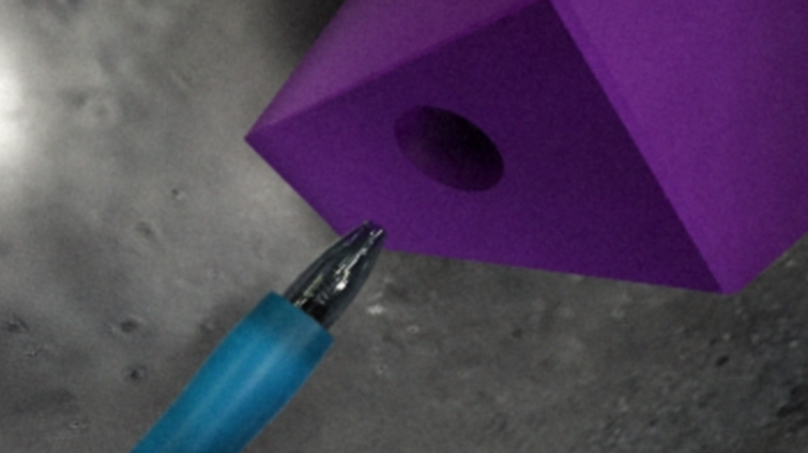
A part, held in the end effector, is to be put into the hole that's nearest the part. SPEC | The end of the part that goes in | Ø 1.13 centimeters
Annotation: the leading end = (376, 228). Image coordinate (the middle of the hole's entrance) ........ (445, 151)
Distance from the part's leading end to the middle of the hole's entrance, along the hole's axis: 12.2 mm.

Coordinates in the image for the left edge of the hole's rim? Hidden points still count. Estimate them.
(396, 118)
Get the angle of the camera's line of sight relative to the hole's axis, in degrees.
64 deg
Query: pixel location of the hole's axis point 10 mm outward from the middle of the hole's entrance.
(381, 224)
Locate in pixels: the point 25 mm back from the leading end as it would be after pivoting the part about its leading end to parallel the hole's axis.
(231, 396)
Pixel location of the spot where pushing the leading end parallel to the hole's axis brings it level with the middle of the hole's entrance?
(461, 131)
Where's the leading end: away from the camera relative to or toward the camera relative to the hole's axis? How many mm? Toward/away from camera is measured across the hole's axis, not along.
Toward, 4.7 mm
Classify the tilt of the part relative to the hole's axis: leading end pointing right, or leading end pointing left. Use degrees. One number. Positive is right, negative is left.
-1
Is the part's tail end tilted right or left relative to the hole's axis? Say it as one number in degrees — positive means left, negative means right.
-1
